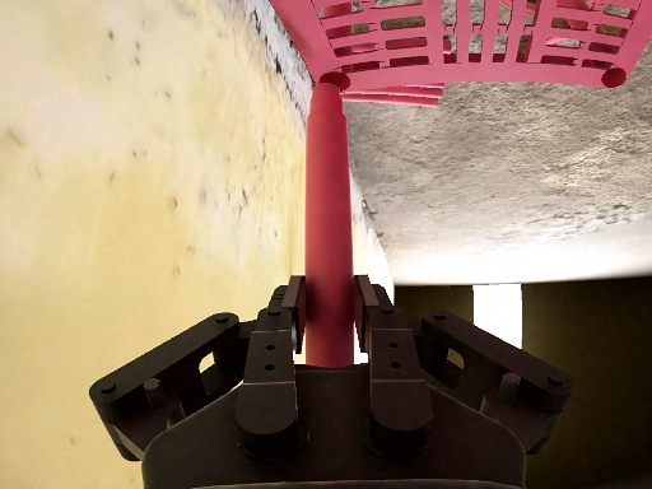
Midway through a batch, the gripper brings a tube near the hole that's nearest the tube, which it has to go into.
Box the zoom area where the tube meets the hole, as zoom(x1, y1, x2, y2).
zoom(280, 50, 420, 190)
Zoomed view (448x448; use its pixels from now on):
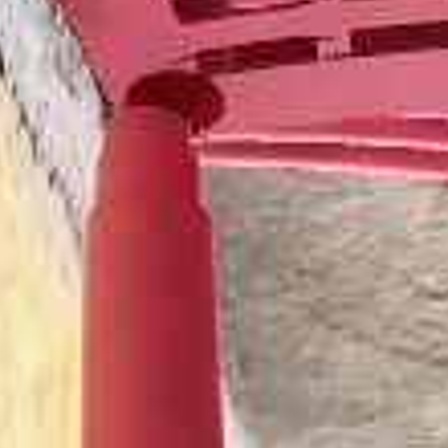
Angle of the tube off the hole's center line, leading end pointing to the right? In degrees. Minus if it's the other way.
-3.3
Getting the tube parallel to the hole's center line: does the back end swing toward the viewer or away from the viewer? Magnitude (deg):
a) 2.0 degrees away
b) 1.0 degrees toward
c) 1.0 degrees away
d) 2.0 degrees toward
a
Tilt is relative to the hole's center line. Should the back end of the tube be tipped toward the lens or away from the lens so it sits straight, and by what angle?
Away from the lens, 2.0°
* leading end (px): (146, 134)
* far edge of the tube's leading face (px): (145, 162)
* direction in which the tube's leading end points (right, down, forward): [-0.01, -0.97, 0.26]
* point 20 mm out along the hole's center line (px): (171, 176)
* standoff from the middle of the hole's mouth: 10.7 mm
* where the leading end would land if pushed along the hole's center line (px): (148, 97)
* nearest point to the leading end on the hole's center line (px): (172, 141)
